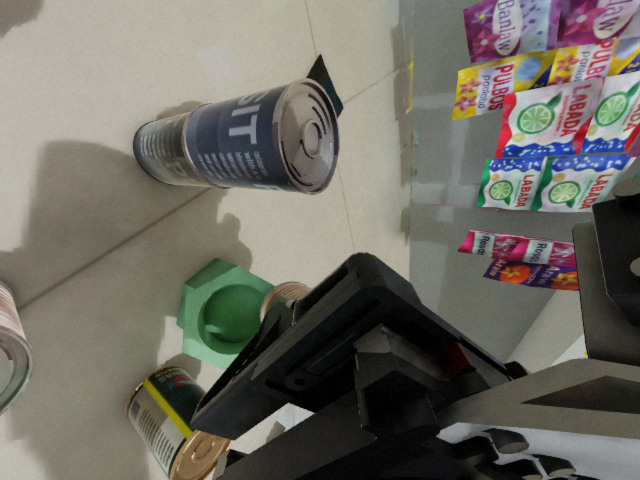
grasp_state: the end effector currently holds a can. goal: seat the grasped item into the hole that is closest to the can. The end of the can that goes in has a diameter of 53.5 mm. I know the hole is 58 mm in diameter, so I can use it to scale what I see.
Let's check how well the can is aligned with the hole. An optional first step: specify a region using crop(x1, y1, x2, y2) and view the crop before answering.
crop(150, 160, 430, 440)
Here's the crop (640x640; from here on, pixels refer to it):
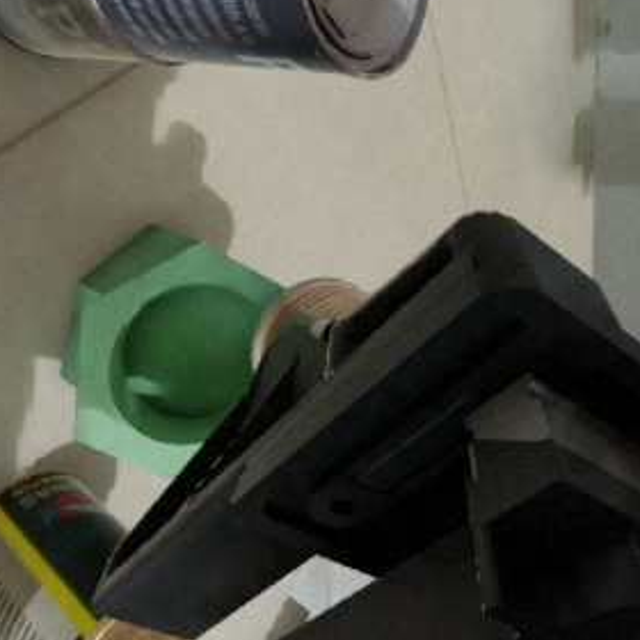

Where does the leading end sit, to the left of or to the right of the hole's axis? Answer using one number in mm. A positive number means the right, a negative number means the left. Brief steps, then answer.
Leading end at (320, 345), hole at (196, 362)
Gap along the axis ≈ 4.7 mm
Pushed straight in, it lands at (318, 343)
Its miss has a component of 121.6 px to the right
Scale that way ≈ 2.65 px/mm
Offset = 121.6 / 2.65 = 45.9 mm
Answer: 45.9

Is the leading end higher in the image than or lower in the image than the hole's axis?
higher

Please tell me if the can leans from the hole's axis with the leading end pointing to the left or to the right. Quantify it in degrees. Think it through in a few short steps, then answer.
Leading end at (320, 345)
10 mm back along its center line: (327, 352)
If it were straight, that would be at (325, 350)
The difference has a component of 2.3 px to the right
At about 2.62 px/mm, that's 2.3 / 2.62 = 0.9 mm
Its rear end leans asin(0.9 / 10) = 5° that way, so its leading end points to the left
Answer: left, 5°
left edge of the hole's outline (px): (108, 368)
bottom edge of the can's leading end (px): (318, 415)
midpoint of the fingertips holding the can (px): (373, 344)
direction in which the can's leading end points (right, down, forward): [-0.41, 0.05, 0.91]
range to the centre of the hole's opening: 21.2 cm
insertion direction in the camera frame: [-0.33, 0.11, 0.94]
